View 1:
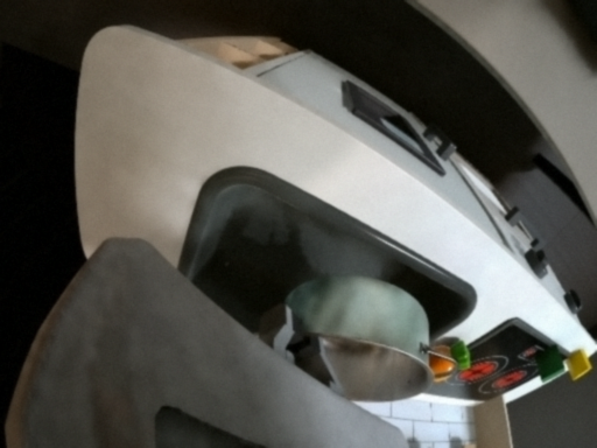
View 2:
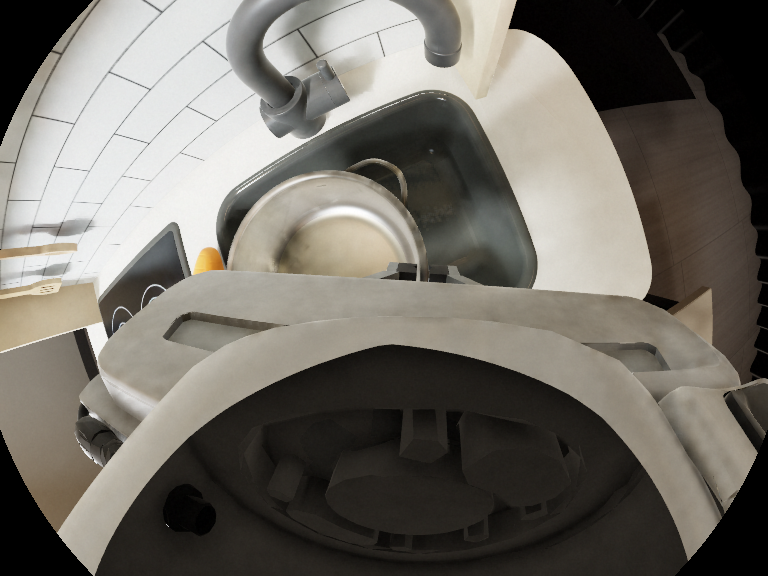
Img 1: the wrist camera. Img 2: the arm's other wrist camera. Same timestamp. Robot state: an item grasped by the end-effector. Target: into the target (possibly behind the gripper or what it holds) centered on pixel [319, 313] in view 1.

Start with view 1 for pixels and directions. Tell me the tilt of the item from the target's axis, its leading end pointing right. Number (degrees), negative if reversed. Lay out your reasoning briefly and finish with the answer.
Leading end at [356, 315]
50 mm back along its center line: [343, 375]
If it were straight, that would be at [355, 375]
The difference has a component of 11.4 px left
At about 1.49 px/mm, that's 11.4 / 1.49 = 7.7 mm
Its rear end leans asin(7.7 / 50) = 9° that way, so its leading end points right
=> 9
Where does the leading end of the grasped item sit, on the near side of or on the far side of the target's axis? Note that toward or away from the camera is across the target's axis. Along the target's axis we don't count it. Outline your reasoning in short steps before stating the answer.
View 1: leading end at [356, 315], target at [319, 313]
View 2: leading end at [339, 279], target at [353, 236]
Let g be the gap along the axis, d the offset away from view 1's camera, and s the offset to the right in view 1
s ≈ 29.2 mm
In view 1 it looks -0.7 mm out along the axis: 0.83 g + 0.56 d - 0.04 s = -0.7
In view 2 it looks 5.0 mm out along the axis: 0.28 g + 0.86 d + 0.42 s = 5.0
Solving: g = 8.0 mm, d = -11.1 mm
=> Near side
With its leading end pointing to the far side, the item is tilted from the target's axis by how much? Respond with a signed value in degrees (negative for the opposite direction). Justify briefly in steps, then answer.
Leading end at [356, 315]
50 mm back along its center line: [343, 375]
If it were straight, that would be at [355, 375]
The difference has a component of 1.1 px to the far side
At about 0.54 px/mm, that's 1.1 / 0.54 = 2.0 mm
Its rear end leans asin(2.0 / 50) = 2° that way, so its leading end points to the near side
=> -2
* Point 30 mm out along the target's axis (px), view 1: [316, 345]
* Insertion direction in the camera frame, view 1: [0.13, -0.60, 0.79]
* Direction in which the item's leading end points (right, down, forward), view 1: [0.28, -0.63, 0.73]
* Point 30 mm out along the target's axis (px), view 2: [339, 234]
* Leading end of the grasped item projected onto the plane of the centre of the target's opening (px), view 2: [343, 278]
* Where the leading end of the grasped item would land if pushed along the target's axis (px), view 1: [356, 306]
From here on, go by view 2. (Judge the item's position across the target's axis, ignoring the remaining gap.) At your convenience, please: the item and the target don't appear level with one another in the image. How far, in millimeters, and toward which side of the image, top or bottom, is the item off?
Toward the bottom, 29.5 mm
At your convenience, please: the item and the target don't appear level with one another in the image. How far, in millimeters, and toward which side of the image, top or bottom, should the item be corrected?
Toward the top, 29.5 mm
